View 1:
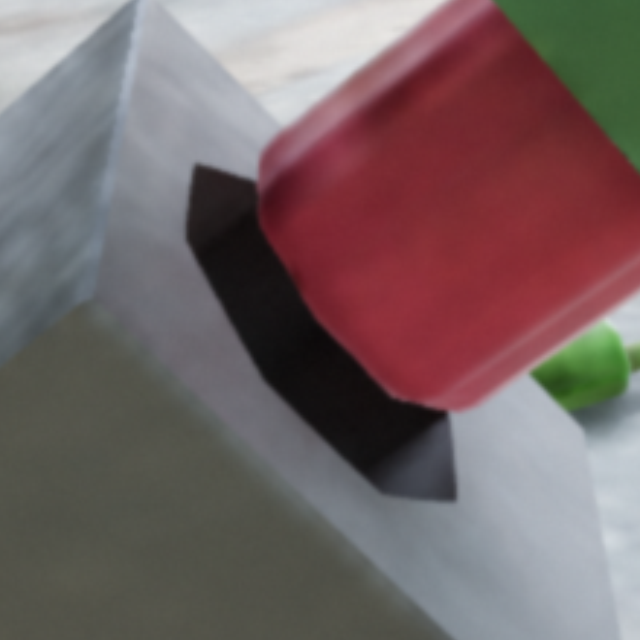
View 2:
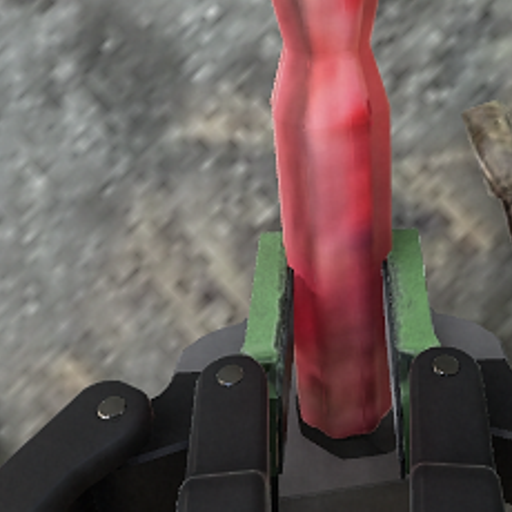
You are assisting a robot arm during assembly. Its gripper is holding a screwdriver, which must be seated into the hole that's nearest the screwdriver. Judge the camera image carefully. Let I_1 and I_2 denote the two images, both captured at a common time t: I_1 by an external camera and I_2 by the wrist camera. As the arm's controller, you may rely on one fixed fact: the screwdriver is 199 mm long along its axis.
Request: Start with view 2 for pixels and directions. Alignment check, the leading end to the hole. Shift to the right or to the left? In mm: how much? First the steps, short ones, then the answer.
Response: Leading end at (345, 404), hole at (354, 407)
Gap along the axis ≈ 1.9 mm
Pushed straight in, it lands at (345, 409)
Its miss has a component of 8.8 px to the left
Scale that way ≈ 4.06 px/mm
Offset = 8.8 / 4.06 = 2.2 mm
So: 2.2 mm right
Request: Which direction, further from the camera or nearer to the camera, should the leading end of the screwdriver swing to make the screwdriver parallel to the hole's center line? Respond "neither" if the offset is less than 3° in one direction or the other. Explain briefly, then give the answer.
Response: If it were straight, the screwdriver would be seen about 42° from end-on
It's seen about 43° from end-on
Its rear end leans 43 - 42 = 1° further from the camera, so its leading end points nearer to the camera
So: neither
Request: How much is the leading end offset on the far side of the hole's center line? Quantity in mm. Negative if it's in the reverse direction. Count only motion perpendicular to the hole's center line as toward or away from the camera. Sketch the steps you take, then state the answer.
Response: View 2: leading end at (345, 404), hole at (354, 407)
View 1: leading end at (341, 296), hole at (324, 331)
Let g be the gap along the axis, d the offset away from view 2's camera, and s the offset to the right in view 2
s ≈ -2.2 mm
In view 2 it looks 0.6 mm out along the axis: 0.67 g + 0.75 d + 0.01 s = 0.6
In view 1 it looks 2.5 mm out along the axis: 0.94 g + 0.06 d - 0.33 s = 2.5
Solving: g = 1.9 mm, d = -0.9 mm
So: -0.9
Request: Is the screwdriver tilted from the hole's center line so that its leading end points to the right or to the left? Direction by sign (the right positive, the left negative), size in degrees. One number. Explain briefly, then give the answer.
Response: Leading end at (345, 404)
50 mm back along its center line: (334, 232)
If it were straight, that would be at (349, 234)
The difference has a component of 14.6 px to the left
At about 4.66 px/mm, that's 14.6 / 4.66 = 3.1 mm
Its rear end leans asin(3.1 / 50) = 4° that way, so its leading end points to the right
So: +4
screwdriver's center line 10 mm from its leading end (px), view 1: (453, 212)
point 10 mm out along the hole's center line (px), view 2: (355, 377)
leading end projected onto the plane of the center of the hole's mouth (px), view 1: (321, 311)
